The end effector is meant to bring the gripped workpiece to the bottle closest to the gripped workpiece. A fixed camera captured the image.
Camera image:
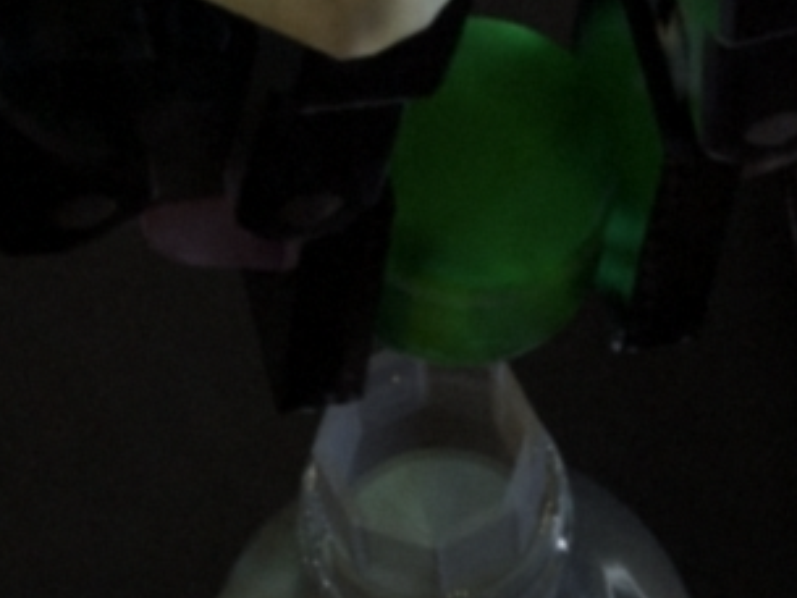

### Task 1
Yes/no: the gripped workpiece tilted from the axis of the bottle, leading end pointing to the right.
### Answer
no
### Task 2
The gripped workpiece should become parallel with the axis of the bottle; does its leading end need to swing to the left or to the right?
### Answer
right
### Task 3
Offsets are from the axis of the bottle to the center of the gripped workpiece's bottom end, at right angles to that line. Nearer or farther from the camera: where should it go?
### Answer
nearer
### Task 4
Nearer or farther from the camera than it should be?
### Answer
farther
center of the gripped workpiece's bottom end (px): x=454, y=235
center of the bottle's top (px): x=428, y=440
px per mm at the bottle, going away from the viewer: 10.7
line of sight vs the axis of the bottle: 21°
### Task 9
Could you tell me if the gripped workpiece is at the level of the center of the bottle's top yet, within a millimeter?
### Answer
no
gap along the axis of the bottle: 13.3 mm
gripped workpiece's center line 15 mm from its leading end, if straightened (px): x=448, y=164
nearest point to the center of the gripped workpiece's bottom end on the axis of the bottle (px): x=422, y=384
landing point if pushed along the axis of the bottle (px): x=459, y=295
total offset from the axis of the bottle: 14.0 mm
